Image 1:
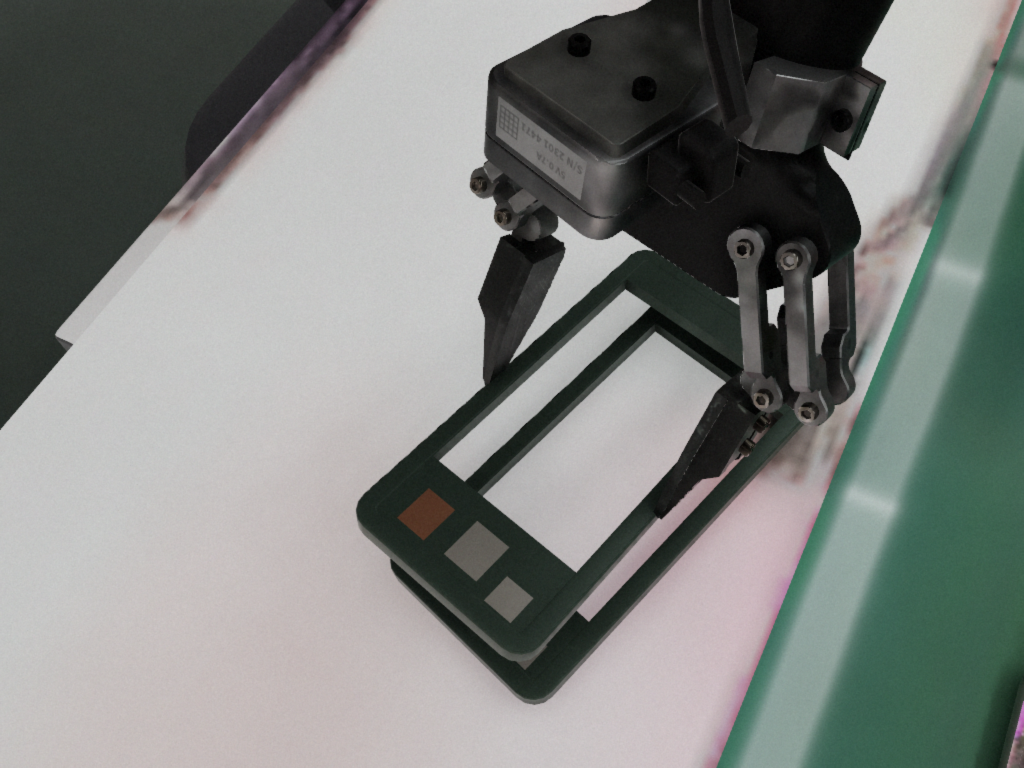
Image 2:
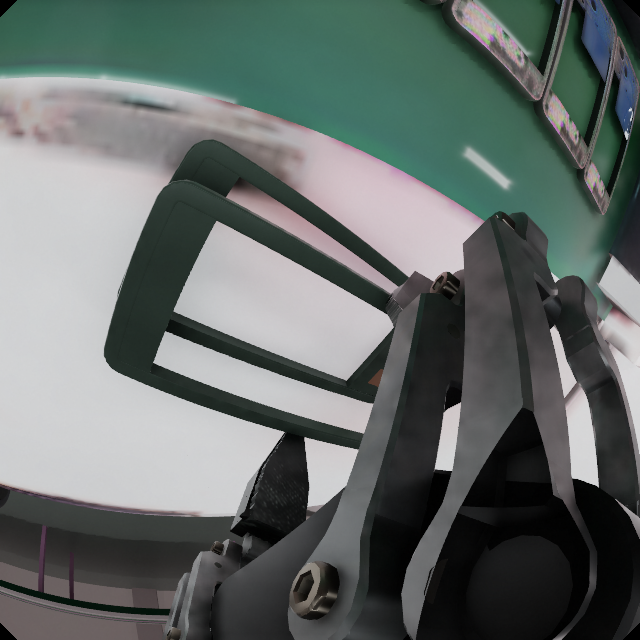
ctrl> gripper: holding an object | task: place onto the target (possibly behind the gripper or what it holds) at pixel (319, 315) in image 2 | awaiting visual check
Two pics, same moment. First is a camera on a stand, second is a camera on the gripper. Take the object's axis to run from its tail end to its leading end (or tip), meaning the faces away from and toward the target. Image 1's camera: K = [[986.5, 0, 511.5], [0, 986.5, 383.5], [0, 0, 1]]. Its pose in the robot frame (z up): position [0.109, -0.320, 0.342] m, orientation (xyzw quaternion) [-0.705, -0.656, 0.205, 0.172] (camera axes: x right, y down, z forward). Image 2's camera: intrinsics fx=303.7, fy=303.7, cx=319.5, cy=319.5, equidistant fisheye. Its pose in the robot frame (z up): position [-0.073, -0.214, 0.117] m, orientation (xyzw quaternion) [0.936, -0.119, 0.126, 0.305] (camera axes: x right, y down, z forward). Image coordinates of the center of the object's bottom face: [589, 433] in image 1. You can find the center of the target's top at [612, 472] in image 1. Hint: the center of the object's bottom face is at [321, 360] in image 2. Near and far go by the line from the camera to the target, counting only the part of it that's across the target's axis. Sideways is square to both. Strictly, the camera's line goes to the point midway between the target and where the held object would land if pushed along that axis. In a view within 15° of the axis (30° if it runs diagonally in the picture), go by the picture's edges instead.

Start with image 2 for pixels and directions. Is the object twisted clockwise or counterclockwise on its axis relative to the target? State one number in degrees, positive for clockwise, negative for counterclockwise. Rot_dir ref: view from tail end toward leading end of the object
-3

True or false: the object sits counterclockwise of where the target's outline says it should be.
True.

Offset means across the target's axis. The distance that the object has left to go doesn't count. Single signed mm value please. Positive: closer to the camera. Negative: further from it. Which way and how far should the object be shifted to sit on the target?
6.2

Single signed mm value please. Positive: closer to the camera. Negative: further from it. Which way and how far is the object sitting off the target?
-6.2

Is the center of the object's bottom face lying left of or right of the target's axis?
left

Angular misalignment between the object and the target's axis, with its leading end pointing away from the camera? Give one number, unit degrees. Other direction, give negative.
8
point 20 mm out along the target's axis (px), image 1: [613, 447]
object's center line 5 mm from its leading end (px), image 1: [591, 425]
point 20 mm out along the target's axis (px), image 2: [334, 341]
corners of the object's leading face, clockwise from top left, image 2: [174, 170], [480, 354], [396, 450], [105, 355]
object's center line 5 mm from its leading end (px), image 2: [324, 366]
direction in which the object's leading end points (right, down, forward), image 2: [-0.23, -0.45, 0.86]
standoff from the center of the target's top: 19.6 mm
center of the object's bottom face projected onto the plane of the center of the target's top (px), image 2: [308, 333]
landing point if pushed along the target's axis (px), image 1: [589, 457]

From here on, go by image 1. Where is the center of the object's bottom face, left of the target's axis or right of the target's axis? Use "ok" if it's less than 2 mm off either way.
left

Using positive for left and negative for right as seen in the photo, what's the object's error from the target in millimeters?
+8.8 mm
